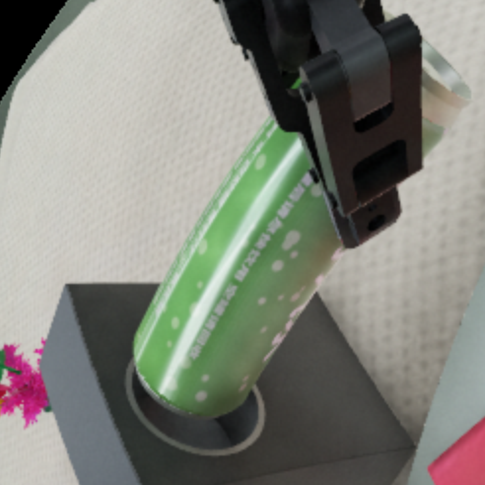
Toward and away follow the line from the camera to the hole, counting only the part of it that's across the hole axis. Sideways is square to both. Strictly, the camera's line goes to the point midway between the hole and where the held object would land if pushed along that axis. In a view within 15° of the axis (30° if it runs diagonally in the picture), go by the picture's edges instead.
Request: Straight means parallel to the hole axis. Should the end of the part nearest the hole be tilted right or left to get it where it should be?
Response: right
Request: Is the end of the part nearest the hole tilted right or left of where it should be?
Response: left
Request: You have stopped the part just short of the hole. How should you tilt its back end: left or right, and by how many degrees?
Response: Left, 3°
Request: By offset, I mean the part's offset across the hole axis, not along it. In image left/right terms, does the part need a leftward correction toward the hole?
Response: No
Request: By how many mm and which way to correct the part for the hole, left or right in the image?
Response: 7.8 mm right
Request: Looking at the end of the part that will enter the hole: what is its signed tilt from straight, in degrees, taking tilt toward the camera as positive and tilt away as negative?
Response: 2°
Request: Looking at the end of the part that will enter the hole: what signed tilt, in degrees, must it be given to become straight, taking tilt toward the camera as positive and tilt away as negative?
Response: -2°
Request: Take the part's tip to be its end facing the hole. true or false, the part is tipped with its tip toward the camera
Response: true
